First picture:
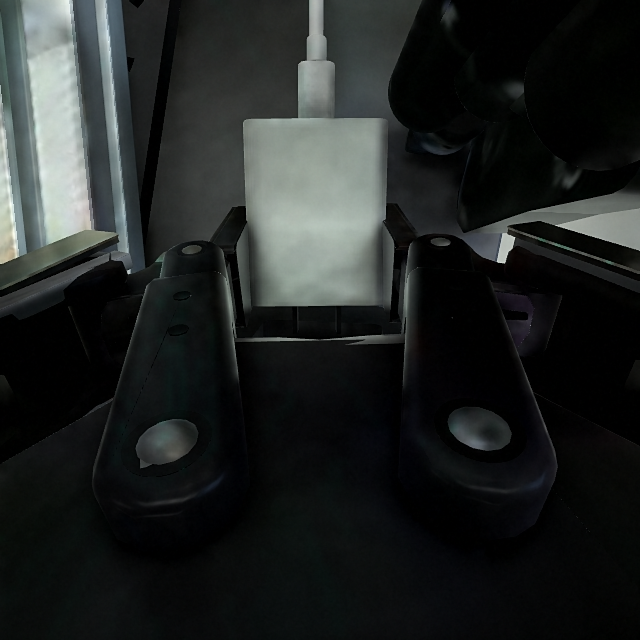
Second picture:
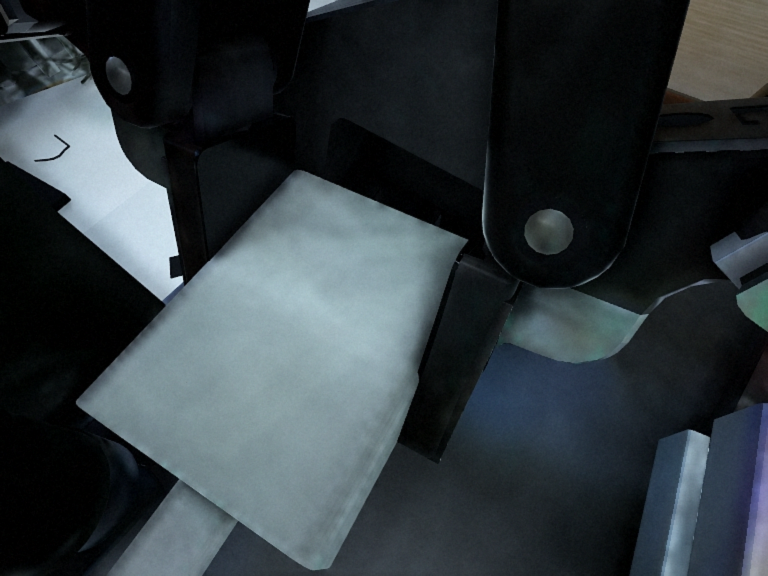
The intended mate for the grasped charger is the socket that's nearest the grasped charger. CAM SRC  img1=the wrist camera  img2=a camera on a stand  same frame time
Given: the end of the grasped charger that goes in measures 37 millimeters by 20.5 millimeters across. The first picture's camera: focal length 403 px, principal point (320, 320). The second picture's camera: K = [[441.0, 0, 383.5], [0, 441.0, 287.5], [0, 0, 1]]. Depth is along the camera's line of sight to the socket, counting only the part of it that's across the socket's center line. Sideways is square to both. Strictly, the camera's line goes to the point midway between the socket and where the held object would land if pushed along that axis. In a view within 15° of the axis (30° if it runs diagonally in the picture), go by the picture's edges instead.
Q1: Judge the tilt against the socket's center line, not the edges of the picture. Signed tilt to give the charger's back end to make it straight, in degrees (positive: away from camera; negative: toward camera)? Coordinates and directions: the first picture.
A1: -12°
